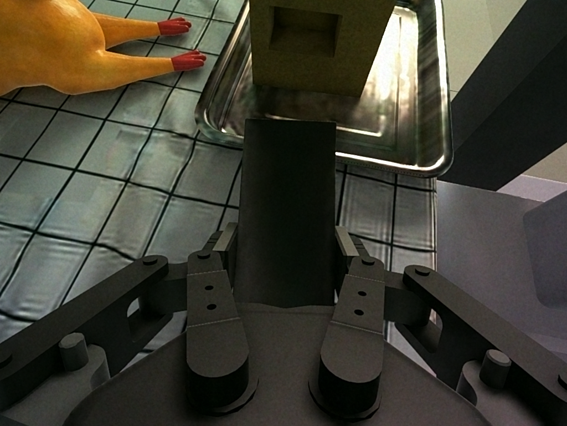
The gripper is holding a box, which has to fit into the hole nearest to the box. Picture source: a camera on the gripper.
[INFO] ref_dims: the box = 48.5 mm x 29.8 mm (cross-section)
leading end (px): [290, 132]
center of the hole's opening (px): [303, 33]
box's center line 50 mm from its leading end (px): [287, 218]
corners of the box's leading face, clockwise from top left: [244, 116], [337, 120], [329, 146], [251, 143]
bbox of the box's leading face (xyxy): [244, 116, 337, 146]
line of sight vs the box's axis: 61°
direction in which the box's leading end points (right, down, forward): [0.04, -0.97, 0.24]
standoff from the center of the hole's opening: 90.0 mm
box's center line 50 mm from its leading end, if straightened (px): [280, 211]
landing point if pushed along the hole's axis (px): [303, 33]

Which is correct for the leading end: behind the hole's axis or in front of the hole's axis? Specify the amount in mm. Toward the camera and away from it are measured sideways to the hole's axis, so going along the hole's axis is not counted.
behind, 0.2 mm

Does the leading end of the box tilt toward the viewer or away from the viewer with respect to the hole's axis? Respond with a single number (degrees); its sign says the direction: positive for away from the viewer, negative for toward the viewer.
-12

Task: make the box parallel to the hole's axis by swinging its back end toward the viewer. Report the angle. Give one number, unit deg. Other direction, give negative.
12

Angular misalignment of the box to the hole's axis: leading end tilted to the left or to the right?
left

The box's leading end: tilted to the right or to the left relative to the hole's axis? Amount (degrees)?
left, 5°

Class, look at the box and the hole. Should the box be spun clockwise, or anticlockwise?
clockwise

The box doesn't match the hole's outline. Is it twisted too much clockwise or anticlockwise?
anticlockwise
